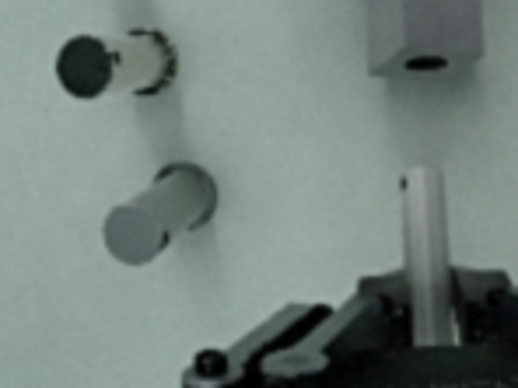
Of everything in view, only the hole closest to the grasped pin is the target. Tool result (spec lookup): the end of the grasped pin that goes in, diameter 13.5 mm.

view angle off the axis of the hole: 71°
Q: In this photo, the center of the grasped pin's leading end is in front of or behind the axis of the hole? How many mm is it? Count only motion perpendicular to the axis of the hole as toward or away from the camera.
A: Unclear from this view: probably between 2.0 mm behind and 17.0 mm behind. A closer look or another angle would help.
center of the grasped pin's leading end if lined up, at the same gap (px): (431, 170)
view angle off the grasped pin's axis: 69°
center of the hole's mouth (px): (426, 63)
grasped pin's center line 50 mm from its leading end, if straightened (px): (429, 335)
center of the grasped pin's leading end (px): (422, 173)
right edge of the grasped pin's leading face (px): (443, 172)
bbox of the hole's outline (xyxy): [403, 56, 448, 70]
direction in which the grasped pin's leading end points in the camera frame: [-0.05, -0.88, 0.47]
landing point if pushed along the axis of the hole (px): (417, 69)
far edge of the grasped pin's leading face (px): (422, 181)
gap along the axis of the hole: 34.2 mm
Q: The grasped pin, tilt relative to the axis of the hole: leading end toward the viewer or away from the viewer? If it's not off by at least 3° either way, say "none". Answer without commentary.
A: away
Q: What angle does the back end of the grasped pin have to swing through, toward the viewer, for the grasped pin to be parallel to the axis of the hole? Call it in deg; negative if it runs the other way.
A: -11
